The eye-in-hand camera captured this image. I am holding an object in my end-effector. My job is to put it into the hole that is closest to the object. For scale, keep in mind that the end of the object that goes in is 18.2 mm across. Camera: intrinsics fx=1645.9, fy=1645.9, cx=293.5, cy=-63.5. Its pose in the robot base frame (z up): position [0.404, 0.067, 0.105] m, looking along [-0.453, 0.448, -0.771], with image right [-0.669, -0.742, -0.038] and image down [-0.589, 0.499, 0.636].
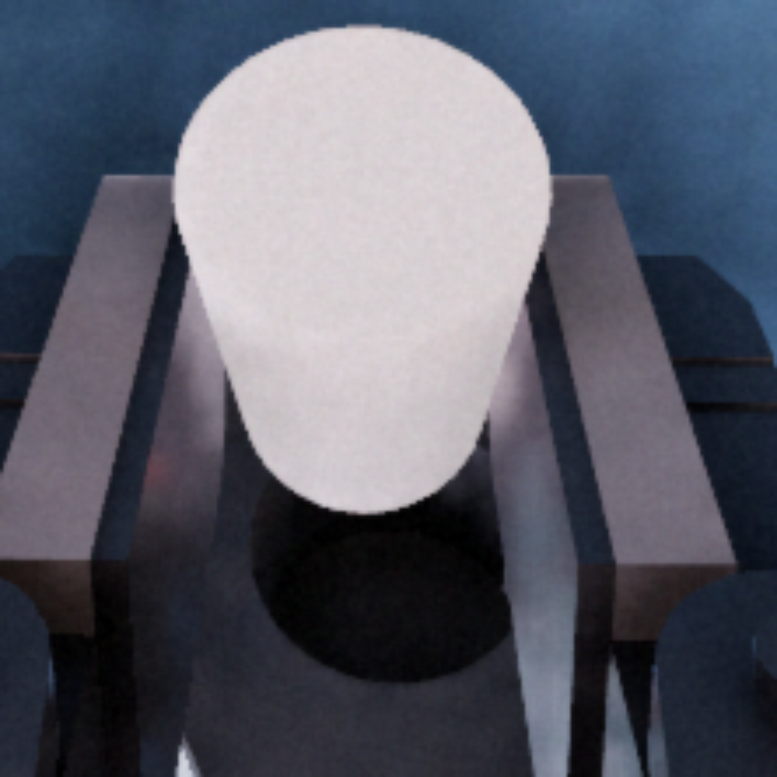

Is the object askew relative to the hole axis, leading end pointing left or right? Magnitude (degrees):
0°
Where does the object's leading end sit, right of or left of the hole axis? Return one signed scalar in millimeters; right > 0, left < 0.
-2.1
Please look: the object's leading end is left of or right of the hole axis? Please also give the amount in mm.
Left, 2.1 mm
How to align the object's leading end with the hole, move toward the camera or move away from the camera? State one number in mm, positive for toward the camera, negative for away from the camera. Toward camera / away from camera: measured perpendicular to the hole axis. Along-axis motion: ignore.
-1.7
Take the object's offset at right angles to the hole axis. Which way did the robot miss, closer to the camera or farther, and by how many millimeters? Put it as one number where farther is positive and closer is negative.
-1.7 mm
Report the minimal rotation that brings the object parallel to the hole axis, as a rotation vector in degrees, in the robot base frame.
[7, 8, 0]
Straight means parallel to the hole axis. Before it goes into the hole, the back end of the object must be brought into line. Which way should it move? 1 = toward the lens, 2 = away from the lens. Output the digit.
2
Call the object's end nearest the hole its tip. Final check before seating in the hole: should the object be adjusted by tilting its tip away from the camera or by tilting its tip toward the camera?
It should be adjusted by tilting its tip 10° toward the camera.
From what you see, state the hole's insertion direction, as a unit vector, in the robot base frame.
[-0.77, 0.64, 0.00]
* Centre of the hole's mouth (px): (393, 541)
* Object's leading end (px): (363, 396)
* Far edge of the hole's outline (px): (392, 417)
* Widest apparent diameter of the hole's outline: 289 px
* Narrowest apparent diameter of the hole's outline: 263 px
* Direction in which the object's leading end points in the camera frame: [0.04, 0.65, 0.76]
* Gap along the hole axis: 20.4 mm
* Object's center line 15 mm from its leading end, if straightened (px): (361, 246)
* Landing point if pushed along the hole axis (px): (365, 562)
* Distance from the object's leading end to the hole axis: 2.7 mm
